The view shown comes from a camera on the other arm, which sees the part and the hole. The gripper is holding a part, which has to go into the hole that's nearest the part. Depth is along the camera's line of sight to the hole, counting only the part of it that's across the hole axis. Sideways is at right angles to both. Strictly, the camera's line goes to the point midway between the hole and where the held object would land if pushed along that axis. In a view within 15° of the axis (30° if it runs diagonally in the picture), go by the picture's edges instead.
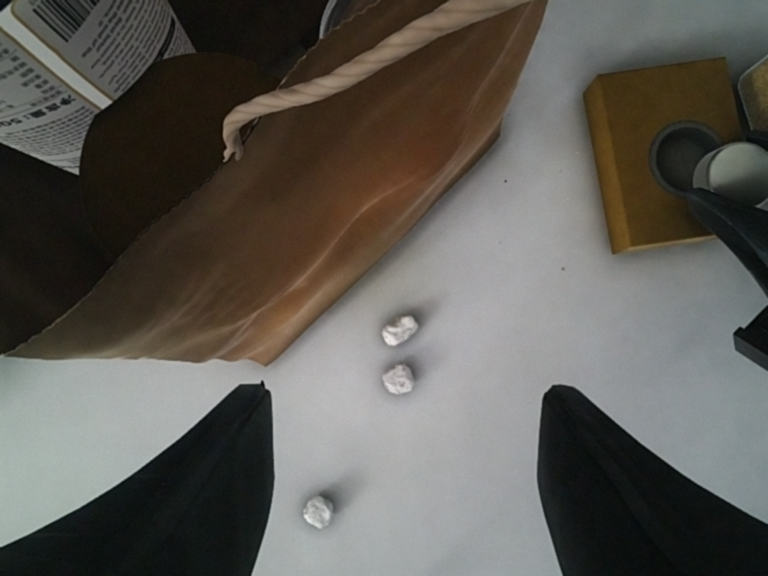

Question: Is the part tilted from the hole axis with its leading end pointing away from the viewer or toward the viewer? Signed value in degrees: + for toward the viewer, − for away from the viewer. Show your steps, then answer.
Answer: If it were straight, the part would be seen about 32° from end-on
It's seen about 29° from end-on
Its rear end leans 32 - 29 = 3° toward the viewer, so its leading end points away from the viewer
Answer: -3
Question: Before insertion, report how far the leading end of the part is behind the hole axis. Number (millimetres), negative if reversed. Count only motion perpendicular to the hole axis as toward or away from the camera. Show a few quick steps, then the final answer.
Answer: Leading end at (727, 182), hole at (689, 159)
Gap along the axis ≈ 6.9 mm
Pushed straight in, it lands at (720, 185)
Its miss has a component of 13.4 px away from the viewer
Scale that way ≈ 1.64 px/mm
Offset = 13.4 / 1.64 = 8.2 mm
Answer: 8.2
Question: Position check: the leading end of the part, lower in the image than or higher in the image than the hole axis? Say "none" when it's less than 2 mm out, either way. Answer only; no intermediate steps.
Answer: Lower
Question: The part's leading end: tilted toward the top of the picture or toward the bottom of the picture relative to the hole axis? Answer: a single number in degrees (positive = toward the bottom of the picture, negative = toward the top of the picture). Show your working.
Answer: Leading end at (727, 182)
10 mm back along its center line: (736, 178)
If it were straight, that would be at (737, 177)
The difference has a component of 0.7 px toward the bottom of the picture
At about 1.79 px/mm, that's 0.7 / 1.79 = 0.4 mm
Its rear end leans asin(0.4 / 10) = 2° that way, so its leading end points toward the top of the picture
Answer: -2
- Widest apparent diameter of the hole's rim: 68 px
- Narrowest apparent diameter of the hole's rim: 64 px
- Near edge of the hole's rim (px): (660, 175)
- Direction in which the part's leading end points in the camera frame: [0.03, 0.04, 1.00]
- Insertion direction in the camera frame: [-0.01, 0.10, 0.99]
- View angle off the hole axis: 31°
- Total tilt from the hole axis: 4°
